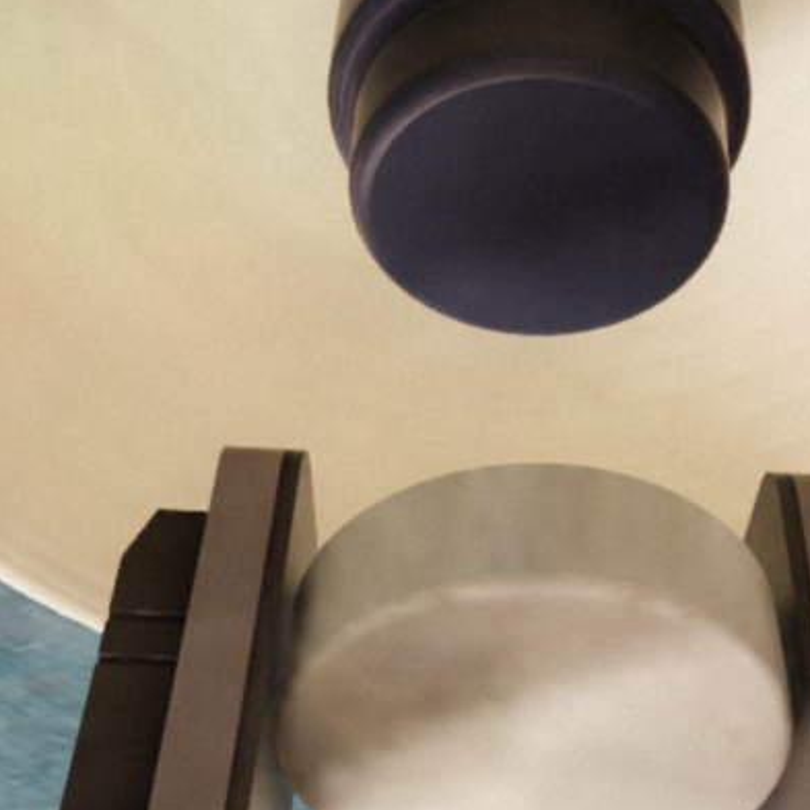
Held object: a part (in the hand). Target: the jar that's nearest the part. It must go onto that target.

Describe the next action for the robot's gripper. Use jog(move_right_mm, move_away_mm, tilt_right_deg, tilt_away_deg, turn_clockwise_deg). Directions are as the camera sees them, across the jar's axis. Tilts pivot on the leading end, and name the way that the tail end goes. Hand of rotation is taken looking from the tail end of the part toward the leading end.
jog(0.4, -11.5, -1, 12, 0)
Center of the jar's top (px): x=539, y=218
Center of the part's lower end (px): x=534, y=636
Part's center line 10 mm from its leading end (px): x=535, y=732
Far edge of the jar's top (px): x=539, y=344
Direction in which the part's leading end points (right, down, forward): [-0.02, -0.73, 0.68]
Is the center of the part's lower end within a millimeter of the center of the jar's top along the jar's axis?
No
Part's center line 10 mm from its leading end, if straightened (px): x=534, y=746
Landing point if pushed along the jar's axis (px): x=535, y=306
